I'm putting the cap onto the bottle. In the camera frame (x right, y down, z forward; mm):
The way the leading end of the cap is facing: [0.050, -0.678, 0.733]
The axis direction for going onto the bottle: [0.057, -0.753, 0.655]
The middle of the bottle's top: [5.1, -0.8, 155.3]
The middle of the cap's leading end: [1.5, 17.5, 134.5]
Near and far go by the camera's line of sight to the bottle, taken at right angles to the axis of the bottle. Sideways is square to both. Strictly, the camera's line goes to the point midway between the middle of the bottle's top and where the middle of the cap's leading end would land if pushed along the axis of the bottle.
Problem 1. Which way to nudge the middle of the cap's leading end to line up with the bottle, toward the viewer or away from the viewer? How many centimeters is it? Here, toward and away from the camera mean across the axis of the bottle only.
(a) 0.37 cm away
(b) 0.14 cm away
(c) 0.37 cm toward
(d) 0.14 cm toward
a
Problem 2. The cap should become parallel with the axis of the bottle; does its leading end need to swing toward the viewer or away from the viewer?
toward
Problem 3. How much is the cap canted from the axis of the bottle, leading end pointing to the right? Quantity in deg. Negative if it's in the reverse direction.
-0.3
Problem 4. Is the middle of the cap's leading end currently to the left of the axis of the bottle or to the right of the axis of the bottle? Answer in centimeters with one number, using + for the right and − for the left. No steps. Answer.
-0.21
